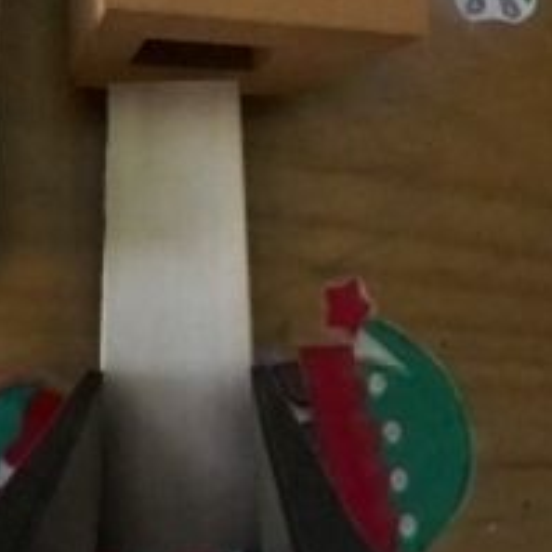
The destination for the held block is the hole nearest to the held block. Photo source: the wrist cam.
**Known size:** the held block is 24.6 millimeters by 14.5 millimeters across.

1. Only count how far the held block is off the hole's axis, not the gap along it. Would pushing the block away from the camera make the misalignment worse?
Yes
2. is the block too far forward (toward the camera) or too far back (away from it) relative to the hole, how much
too far back, 8.5 mm
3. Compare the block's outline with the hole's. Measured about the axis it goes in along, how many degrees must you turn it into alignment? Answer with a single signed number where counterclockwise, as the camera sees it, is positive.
-17 degrees
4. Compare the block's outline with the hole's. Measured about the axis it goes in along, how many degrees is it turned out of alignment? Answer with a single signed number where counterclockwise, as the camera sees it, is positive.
+17 degrees
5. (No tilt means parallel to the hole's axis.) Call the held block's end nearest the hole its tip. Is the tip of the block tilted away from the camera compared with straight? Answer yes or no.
yes
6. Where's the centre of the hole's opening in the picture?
(205, 56)
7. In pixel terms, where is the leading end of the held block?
(174, 94)
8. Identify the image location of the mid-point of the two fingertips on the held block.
(171, 379)
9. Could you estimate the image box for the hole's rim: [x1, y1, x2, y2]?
[127, 38, 287, 71]
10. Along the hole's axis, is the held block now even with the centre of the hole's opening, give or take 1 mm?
no
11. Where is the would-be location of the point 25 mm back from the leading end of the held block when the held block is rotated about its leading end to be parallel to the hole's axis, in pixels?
(177, 222)
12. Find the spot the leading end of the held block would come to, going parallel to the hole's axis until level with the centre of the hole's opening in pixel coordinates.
(174, 69)
